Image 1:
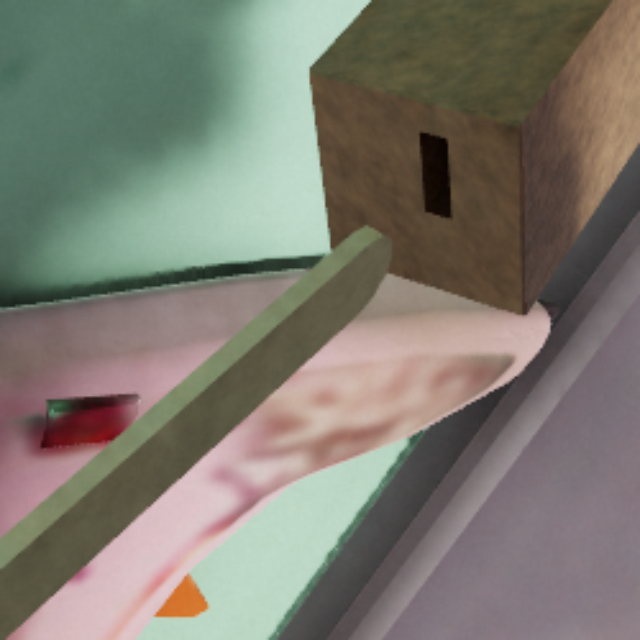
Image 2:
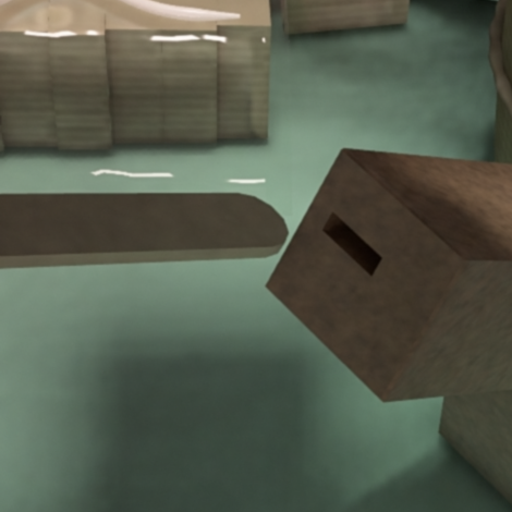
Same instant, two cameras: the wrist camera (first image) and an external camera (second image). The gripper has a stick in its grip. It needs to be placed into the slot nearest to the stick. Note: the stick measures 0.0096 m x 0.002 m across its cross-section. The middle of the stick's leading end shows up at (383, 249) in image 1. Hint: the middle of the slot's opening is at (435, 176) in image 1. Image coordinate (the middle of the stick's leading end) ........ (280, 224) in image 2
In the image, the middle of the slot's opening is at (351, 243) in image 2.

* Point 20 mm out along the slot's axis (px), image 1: (340, 300)
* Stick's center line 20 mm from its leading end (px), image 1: (253, 365)
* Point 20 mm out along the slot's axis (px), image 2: (250, 241)
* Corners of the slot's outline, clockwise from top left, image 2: (332, 211), (382, 257), (371, 276), (322, 230)
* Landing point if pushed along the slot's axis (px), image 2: (348, 226)
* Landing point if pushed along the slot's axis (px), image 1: (448, 165)
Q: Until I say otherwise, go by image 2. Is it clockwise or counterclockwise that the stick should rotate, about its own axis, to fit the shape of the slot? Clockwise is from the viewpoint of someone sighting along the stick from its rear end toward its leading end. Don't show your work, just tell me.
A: Counterclockwise
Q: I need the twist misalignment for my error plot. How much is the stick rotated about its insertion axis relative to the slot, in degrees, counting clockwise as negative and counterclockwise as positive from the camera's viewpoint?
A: -10.3°
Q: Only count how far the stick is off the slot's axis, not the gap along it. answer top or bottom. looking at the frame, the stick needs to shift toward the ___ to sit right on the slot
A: bottom
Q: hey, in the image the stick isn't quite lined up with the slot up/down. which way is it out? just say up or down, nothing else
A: up
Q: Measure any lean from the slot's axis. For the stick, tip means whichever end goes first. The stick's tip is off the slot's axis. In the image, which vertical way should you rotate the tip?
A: Down
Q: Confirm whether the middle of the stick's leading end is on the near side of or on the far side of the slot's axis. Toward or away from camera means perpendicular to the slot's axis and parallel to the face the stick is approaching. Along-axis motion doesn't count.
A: Far side
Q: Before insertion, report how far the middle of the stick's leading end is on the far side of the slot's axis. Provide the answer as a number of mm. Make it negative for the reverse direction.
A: 0.7
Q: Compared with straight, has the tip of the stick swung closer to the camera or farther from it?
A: closer
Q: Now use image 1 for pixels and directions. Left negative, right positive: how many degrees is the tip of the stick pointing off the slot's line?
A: 8.2°
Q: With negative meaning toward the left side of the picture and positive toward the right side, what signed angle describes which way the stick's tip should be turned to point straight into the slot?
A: -8.2°
